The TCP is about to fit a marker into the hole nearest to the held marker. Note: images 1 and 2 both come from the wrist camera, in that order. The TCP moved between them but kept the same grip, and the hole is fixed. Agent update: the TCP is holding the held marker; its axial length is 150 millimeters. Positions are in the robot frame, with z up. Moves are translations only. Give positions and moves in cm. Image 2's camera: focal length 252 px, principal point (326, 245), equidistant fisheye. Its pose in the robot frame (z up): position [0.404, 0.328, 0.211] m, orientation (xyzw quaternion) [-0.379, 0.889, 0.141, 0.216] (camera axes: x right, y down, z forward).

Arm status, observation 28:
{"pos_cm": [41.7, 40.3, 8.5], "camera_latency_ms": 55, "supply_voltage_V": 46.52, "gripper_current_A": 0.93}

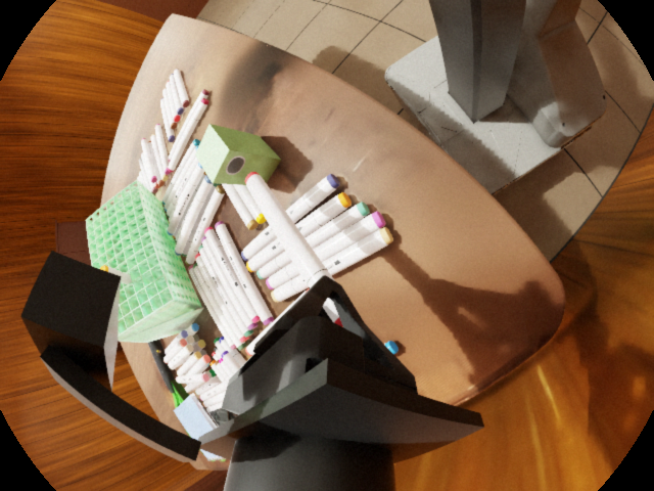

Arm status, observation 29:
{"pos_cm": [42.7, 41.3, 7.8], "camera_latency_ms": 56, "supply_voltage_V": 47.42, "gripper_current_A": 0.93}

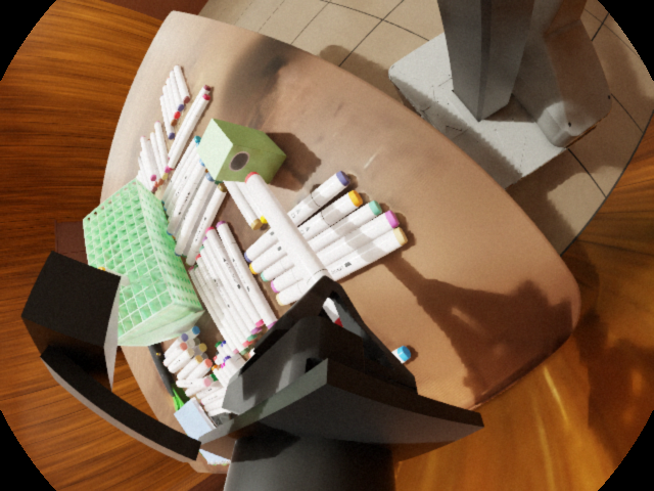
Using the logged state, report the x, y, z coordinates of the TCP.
[42.7, 41.3, 7.8]

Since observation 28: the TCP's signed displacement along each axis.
[1.0, 1.0, -0.7]
